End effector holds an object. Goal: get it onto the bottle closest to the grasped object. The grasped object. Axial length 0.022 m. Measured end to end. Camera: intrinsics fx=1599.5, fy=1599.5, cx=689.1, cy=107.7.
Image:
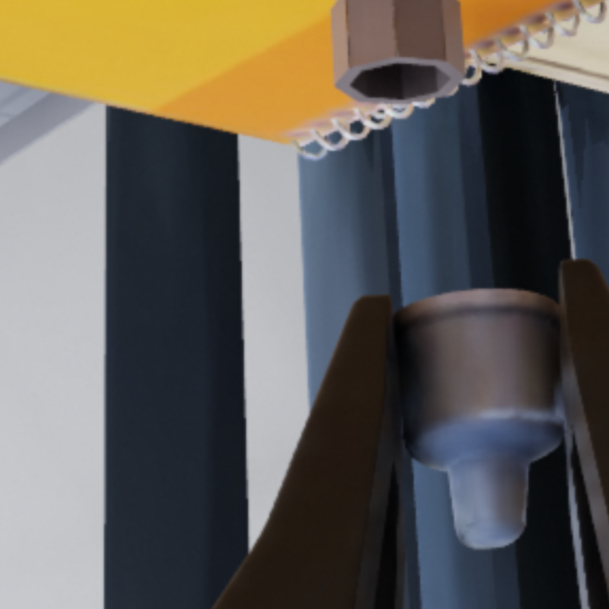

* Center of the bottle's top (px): [400, 82]
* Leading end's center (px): [475, 318]
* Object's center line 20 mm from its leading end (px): [489, 521]
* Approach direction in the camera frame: [-0.12, -0.93, 0.34]
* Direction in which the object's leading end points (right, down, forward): [-0.13, -0.88, 0.46]
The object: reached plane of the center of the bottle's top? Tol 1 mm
No
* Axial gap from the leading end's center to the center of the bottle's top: 23.0 mm
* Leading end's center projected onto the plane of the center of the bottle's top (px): [458, 101]
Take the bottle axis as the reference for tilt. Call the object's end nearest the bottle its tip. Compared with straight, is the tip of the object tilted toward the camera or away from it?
The tip is tilted 7° away from the camera.
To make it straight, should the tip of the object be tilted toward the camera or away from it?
The tip should be tilted 7° toward the camera.
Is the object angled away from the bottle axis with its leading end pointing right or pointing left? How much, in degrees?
Right, 1°
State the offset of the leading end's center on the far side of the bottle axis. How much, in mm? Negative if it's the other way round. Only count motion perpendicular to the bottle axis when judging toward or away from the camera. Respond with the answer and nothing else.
6.5
